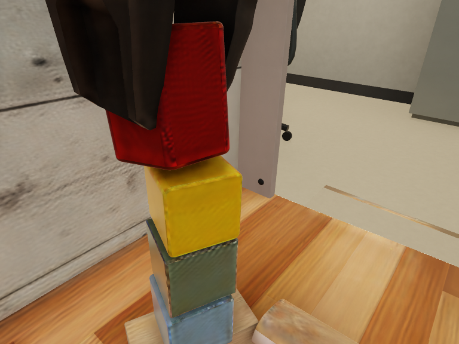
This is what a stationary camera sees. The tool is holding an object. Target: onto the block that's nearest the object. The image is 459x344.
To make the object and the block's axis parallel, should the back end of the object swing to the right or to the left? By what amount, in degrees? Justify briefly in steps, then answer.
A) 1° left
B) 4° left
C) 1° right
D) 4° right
Bottom at (176, 147)
20 mm back along its center line: (169, 92)
If it were straight, that would be at (172, 92)
The difference has a component of 3.8 px to the left
At about 3.0 px/mm, that's 3.8 / 3.0 = 1.3 mm
Its back end leans asin(1.3 / 20) = 4° that way, so its bottom points to the right
Answer: D

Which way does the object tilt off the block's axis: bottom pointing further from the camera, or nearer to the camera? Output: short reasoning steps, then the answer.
If it were straight, the object would be seen about 67° from end-on
It's seen about 70° from end-on
Its back end leans 70 - 67 = 3° further from the camera, so its bottom points nearer to the camera
Answer: nearer

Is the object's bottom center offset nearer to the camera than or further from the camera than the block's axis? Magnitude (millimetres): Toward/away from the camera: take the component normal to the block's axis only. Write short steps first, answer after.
Bottom at (176, 147), block at (190, 162)
Gap along the axis ≈ 4.9 mm
Pushed straight on, it lands at (177, 159)
Its miss has a component of 3.9 px further from the camera
Scale that way ≈ 1.17 px/mm
Offset = 3.9 / 1.17 = 3.3 mm
Answer: further, 3.3 mm
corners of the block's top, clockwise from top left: (143, 153), (209, 142), (243, 172), (164, 189)
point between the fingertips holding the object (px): (164, 99)
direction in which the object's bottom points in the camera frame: [0.05, 0.90, 0.43]
